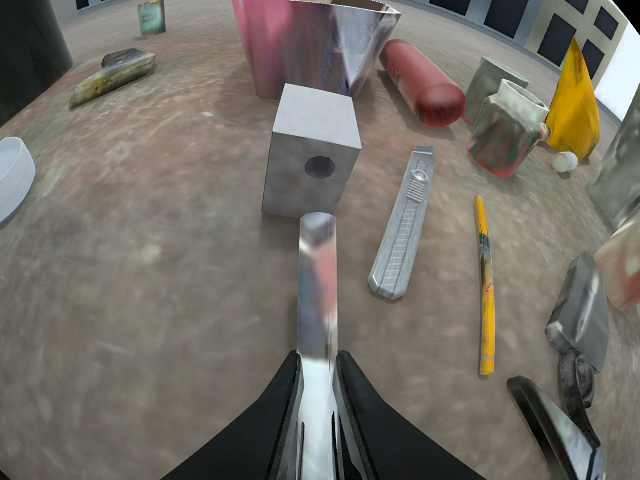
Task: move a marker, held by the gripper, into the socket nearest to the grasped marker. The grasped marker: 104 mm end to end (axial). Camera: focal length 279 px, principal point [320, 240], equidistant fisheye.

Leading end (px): [318, 220]
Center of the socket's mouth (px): [319, 167]
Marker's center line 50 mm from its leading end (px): [317, 351]
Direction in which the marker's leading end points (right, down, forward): [0.00, -0.92, 0.39]
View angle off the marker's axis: 63°
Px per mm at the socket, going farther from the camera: 1.6
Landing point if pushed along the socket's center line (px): [318, 164]
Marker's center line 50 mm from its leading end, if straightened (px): [317, 347]
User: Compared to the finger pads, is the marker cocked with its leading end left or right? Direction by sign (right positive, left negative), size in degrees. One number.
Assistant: 0
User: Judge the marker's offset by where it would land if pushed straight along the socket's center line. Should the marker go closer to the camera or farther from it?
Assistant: Farther
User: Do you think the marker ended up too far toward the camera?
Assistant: Yes
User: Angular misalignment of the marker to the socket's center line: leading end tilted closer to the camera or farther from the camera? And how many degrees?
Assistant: Closer, 13°
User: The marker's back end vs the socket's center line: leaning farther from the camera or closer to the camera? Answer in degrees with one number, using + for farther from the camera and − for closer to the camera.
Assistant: +13
